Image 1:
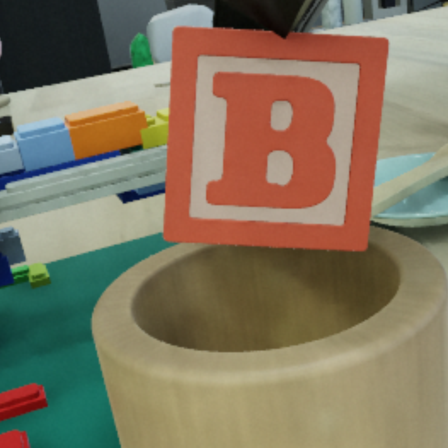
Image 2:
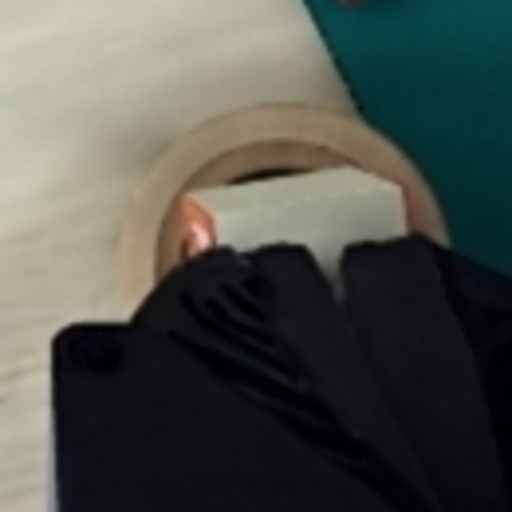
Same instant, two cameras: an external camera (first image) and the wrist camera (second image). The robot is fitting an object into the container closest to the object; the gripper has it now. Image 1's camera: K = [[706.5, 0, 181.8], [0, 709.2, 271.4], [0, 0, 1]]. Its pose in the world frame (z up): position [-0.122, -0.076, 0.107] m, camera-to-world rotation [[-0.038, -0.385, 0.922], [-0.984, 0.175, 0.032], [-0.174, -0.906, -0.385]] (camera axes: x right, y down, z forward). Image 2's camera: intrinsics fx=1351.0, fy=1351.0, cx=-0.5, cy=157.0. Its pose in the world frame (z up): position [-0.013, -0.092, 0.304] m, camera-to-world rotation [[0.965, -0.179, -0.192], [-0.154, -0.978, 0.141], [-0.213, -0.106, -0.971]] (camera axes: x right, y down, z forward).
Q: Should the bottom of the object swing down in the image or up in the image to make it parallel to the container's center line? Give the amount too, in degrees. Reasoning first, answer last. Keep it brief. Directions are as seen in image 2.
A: Bottom at (279, 262)
10 mm back along its center line: (292, 272)
If it were straight, that would be at (278, 260)
The difference has a component of 12.1 px down in the image
At about 6.11 px/mm, that's 12.1 / 6.11 = 2.0 mm
Its top leans asin(2.0 / 10) = 12° that way, so its bottom points up in the image
Answer: Down, 12°

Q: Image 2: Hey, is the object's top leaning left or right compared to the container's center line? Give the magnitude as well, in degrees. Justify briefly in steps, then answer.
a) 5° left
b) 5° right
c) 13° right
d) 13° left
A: Bottom at (279, 262)
10 mm back along its center line: (292, 272)
If it were straight, that would be at (278, 260)
The difference has a component of 13.4 px right
At about 6.23 px/mm, that's 13.4 / 6.23 = 2.2 mm
Its top leans asin(2.2 / 10) = 13° that way, so its bottom points left
Answer: c
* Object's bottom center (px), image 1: (254, 230)
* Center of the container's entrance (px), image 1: (261, 281)
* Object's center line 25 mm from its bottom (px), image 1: (265, 69)
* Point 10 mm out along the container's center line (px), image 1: (253, 225)
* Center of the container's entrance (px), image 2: (280, 263)
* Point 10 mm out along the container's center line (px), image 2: (279, 262)
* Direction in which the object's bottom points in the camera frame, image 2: [-0.01, -0.09, 1.00]
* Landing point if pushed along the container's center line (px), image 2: (280, 263)
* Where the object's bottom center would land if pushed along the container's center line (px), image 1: (261, 281)

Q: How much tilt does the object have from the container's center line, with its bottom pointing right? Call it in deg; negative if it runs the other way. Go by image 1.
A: -12

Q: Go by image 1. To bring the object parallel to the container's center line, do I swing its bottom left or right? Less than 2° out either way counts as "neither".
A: Right
